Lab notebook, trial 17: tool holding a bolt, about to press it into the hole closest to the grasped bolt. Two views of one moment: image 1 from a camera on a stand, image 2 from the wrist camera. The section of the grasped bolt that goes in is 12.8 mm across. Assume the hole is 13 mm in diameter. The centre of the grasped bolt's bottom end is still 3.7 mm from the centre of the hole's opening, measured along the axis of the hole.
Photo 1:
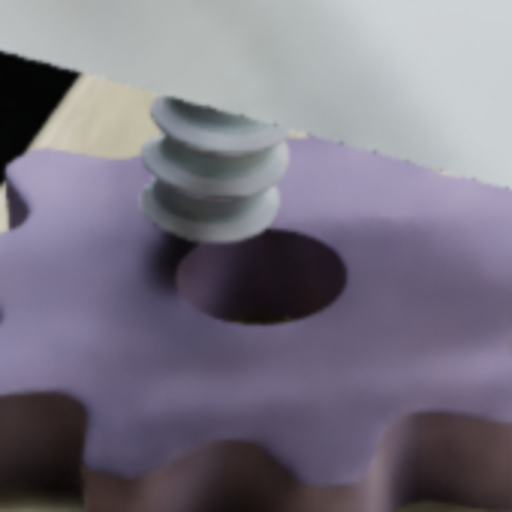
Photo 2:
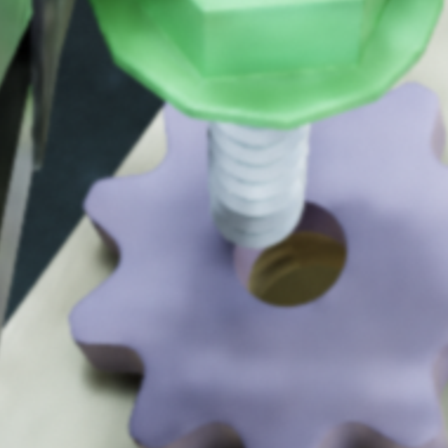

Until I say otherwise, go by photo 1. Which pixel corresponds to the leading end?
[205, 214]
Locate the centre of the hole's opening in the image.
[261, 274]
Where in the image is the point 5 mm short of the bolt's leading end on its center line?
[217, 159]
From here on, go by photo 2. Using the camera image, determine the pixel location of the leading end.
[255, 207]
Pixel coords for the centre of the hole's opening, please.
[290, 251]
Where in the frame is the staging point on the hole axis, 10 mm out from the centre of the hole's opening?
[274, 211]
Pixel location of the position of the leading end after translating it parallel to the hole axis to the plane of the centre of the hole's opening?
[262, 222]
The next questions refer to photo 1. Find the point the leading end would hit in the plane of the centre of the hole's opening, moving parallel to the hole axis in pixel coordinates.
[207, 253]
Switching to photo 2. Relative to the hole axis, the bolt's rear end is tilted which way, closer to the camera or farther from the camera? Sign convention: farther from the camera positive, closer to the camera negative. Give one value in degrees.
-5.0
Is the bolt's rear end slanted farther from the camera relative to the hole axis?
no
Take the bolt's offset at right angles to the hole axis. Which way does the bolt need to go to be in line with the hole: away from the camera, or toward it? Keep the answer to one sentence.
It needs to go toward the camera.
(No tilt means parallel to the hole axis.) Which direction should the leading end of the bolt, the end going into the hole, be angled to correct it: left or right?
right
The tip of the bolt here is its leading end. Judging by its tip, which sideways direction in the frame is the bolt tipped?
Left
